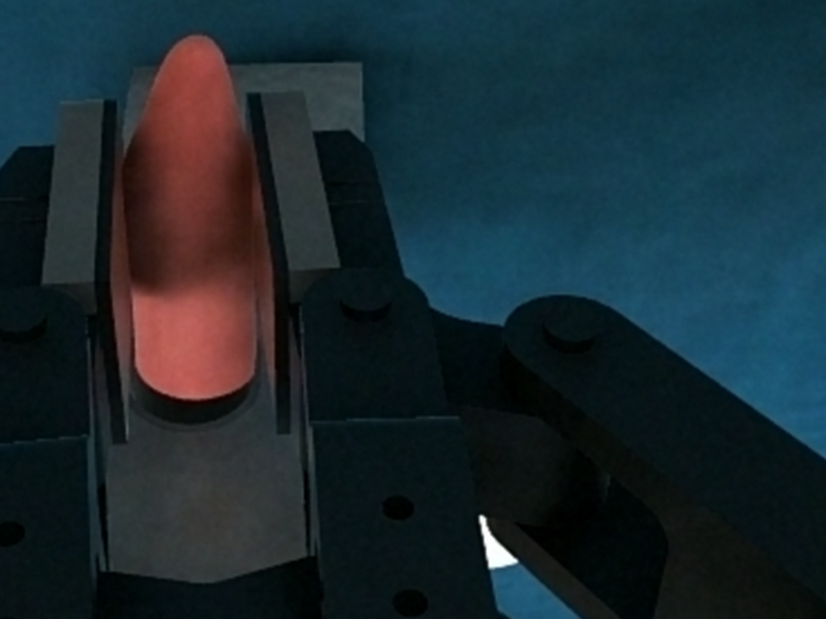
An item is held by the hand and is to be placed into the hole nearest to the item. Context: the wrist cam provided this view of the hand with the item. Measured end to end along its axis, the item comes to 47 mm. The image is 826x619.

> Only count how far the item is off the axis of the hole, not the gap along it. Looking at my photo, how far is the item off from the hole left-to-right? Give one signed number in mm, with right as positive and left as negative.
+1 mm
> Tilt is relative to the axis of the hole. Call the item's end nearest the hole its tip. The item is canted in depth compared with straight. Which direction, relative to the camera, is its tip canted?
Toward the camera
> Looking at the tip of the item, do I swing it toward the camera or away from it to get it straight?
Away
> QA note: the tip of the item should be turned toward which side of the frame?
Right
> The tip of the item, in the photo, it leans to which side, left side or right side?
left
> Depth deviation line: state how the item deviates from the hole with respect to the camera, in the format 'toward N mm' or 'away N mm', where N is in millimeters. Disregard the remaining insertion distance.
toward 12 mm
